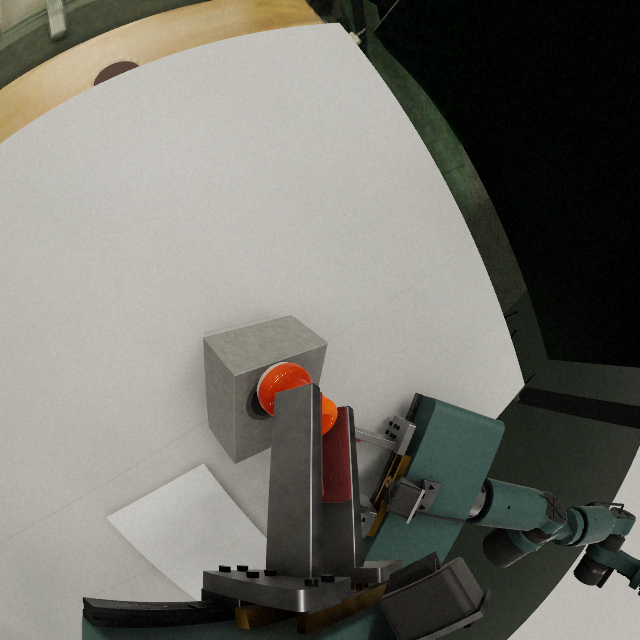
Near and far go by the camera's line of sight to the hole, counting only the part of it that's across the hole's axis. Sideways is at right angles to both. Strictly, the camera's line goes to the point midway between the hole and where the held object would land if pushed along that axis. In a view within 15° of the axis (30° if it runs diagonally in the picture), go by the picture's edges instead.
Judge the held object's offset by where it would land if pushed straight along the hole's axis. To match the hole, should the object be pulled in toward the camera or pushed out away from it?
Pushed out
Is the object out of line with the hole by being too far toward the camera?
Yes
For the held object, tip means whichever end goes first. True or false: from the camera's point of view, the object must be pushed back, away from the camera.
True
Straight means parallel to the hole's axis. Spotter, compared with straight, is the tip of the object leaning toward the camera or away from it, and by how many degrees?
Away from the camera, 10.6°
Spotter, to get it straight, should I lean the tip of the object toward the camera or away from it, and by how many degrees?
Toward the camera, 10.6°
